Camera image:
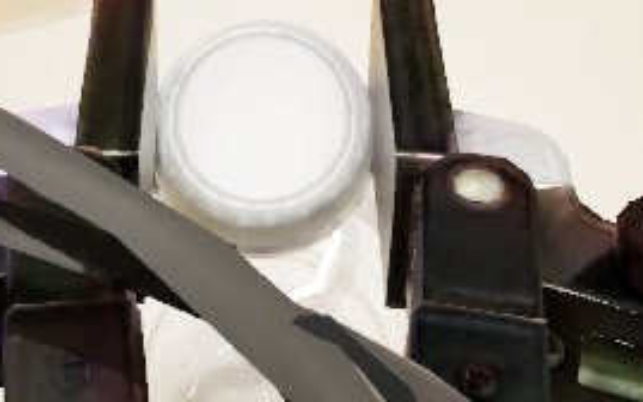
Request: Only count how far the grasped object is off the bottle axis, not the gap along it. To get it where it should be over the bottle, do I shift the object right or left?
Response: right
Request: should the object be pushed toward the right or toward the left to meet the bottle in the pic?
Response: toward the right
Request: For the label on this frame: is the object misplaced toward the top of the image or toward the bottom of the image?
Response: Bottom
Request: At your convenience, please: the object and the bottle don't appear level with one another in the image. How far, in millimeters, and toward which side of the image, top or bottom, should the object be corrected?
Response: Toward the top, 4.0 mm
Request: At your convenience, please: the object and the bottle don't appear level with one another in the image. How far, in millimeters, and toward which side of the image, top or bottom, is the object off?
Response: Toward the bottom, 4.0 mm
